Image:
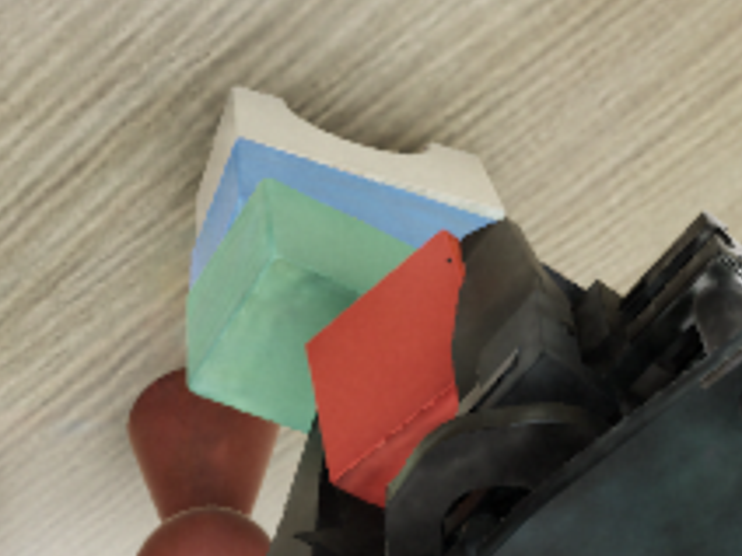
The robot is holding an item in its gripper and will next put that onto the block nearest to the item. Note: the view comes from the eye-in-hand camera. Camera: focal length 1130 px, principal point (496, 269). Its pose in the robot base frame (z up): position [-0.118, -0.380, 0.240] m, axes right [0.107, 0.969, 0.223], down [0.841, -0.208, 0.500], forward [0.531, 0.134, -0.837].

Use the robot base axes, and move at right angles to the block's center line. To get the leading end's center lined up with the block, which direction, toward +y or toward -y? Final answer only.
-y

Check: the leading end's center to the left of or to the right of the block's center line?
right

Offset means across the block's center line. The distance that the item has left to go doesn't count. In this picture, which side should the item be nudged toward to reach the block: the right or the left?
It should be nudged toward the left.

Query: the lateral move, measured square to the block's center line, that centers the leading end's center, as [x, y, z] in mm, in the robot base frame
[13.2, -10.2, 0.0]

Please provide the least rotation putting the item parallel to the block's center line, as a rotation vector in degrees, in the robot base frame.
[1, -7, 0]

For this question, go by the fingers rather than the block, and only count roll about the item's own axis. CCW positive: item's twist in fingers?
-9°

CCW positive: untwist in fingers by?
+9°

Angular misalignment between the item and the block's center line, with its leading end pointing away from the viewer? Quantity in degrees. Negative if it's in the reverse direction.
-7

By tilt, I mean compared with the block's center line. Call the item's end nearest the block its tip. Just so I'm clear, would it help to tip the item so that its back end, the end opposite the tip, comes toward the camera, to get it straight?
Yes

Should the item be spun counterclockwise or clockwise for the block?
Counterclockwise

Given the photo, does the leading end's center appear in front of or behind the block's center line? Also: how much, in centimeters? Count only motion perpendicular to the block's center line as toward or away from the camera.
in front, 1.25 cm

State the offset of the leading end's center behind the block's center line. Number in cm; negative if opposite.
-1.25
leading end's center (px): (434, 328)
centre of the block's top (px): (381, 388)
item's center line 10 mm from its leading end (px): (448, 369)
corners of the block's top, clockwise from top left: (273, 252), (562, 384), (470, 501), (183, 392)
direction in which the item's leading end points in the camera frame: [-0.25, -0.59, 0.76]
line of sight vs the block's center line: 37 degrees
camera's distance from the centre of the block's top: 19.3 cm
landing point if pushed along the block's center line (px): (429, 311)
